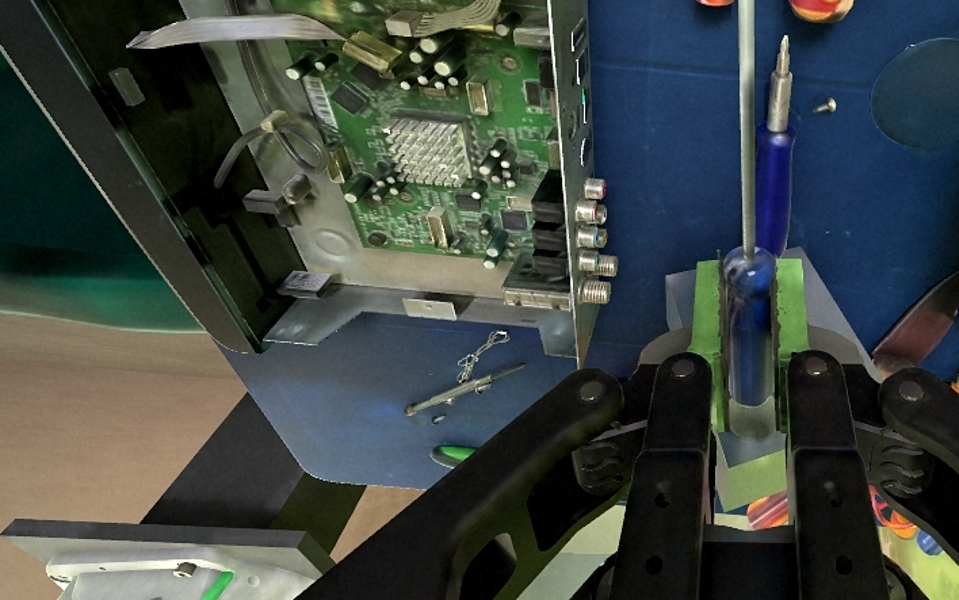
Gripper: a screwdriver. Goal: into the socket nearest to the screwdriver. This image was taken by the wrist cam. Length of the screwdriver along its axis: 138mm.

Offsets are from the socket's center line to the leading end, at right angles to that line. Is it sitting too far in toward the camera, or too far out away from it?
Too far in toward the camera
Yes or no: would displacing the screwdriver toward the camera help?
No
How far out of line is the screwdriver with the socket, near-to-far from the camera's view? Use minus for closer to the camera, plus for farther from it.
-3 mm
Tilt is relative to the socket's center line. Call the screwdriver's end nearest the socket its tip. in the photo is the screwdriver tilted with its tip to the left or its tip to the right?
right
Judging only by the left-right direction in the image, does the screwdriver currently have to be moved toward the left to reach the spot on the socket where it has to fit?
No
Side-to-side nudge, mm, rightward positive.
2 mm
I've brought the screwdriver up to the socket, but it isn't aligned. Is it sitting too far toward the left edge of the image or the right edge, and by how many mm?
The left edge, 2 mm
